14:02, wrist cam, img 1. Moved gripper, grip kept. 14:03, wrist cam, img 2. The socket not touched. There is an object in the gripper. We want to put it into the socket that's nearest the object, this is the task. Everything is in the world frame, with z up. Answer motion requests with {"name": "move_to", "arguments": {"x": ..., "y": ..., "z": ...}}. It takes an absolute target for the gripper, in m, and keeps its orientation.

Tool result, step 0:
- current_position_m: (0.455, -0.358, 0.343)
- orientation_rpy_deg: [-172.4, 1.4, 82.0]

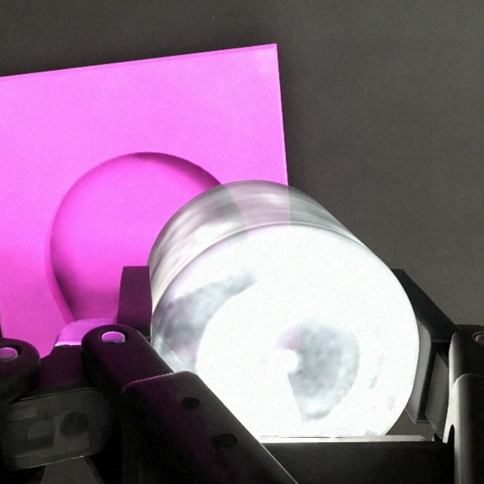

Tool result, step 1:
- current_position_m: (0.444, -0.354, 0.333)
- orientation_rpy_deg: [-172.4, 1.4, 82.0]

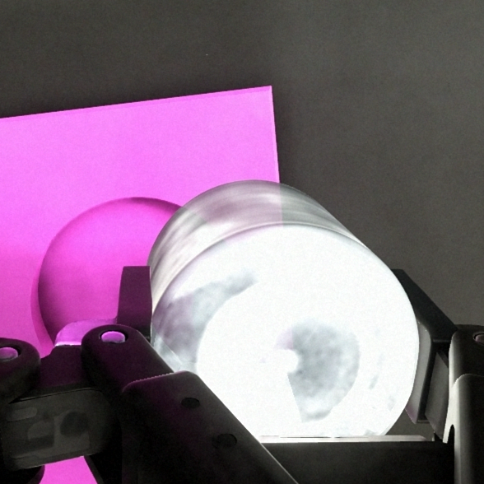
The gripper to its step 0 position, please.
{"name": "move_to", "arguments": {"x": 0.455, "y": -0.358, "z": 0.343}}
